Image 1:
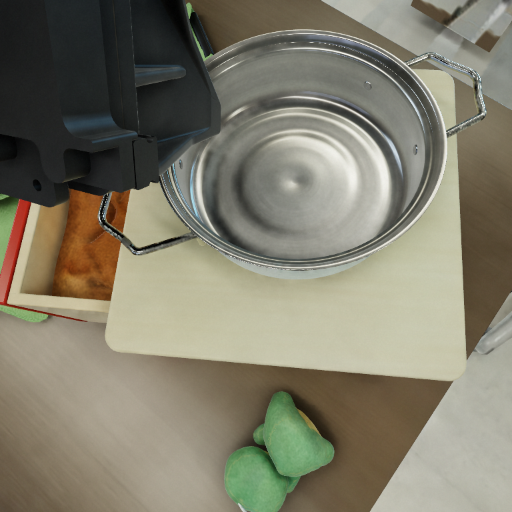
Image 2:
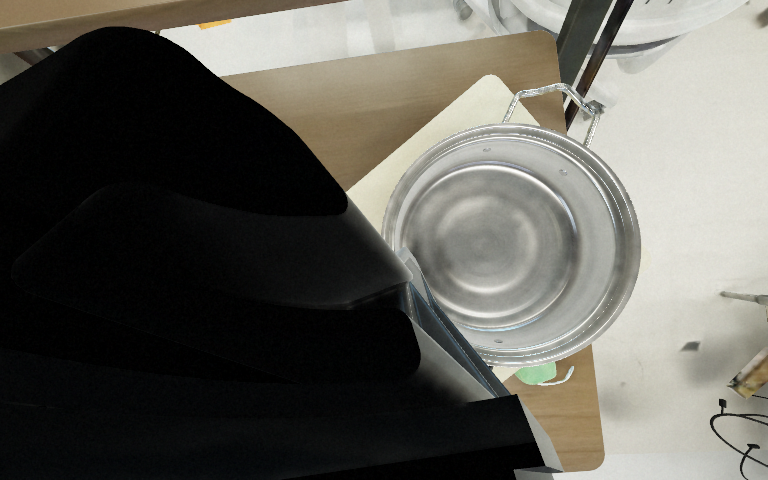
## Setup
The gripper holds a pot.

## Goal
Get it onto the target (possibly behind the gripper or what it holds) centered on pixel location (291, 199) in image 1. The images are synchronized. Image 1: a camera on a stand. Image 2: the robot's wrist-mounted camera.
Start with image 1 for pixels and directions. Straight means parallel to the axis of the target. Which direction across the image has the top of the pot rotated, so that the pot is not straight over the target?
Left

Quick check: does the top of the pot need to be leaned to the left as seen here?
No.

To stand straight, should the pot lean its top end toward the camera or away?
toward

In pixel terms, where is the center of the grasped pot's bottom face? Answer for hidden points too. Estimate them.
(295, 181)

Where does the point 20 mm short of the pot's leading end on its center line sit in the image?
(296, 152)

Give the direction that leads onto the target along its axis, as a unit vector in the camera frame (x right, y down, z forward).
[0.04, 0.25, 0.97]

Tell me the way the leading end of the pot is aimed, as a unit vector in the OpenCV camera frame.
[0.08, 0.36, 0.93]

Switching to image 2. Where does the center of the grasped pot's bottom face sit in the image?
(483, 244)

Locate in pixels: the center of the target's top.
(473, 245)

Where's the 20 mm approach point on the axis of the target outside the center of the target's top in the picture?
(485, 246)

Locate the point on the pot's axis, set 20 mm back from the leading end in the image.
(494, 242)

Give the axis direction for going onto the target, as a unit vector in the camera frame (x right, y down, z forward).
[0.04, 0.00, 1.00]

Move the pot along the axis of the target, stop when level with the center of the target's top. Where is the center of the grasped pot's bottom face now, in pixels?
(473, 244)

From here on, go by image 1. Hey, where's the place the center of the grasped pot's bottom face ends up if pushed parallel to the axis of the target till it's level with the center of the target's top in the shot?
(293, 198)
